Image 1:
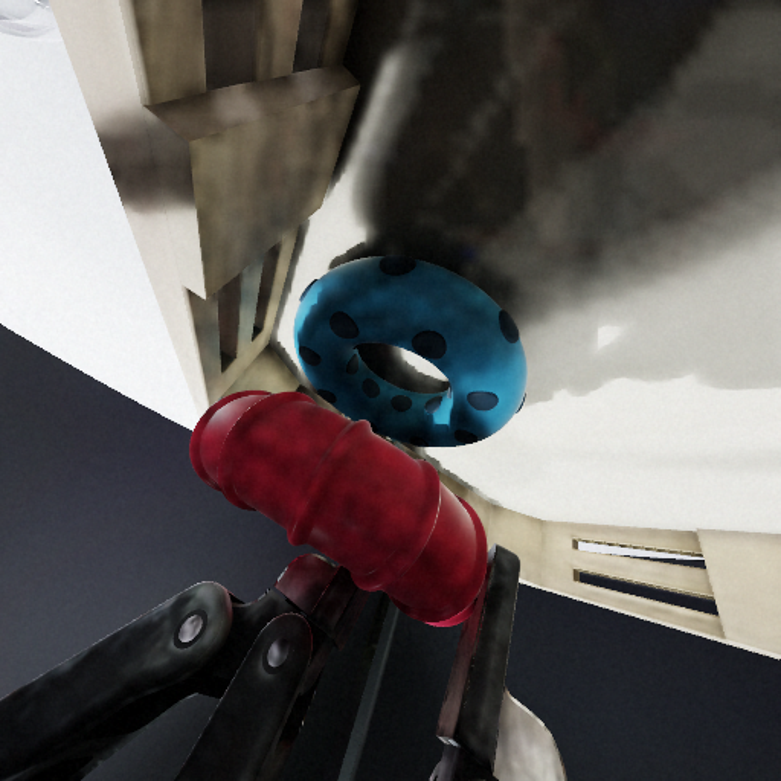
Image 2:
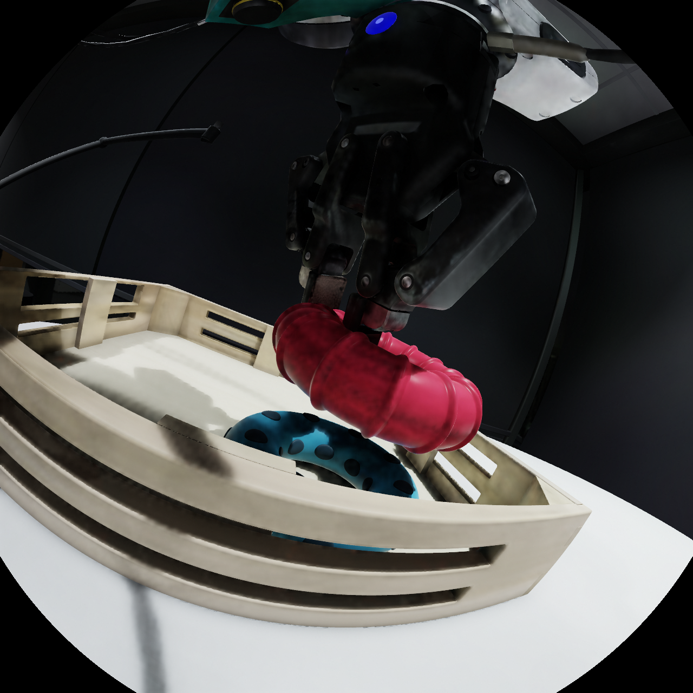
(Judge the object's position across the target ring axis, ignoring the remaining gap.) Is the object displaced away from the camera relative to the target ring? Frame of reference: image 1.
Yes
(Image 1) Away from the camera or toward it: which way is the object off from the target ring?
away
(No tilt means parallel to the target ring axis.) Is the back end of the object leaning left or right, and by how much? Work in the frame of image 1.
Left, 7°
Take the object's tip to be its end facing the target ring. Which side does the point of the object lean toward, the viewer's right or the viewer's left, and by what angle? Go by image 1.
The viewer's right, 7°
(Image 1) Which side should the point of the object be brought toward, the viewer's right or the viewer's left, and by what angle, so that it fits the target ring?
The viewer's left, 7°
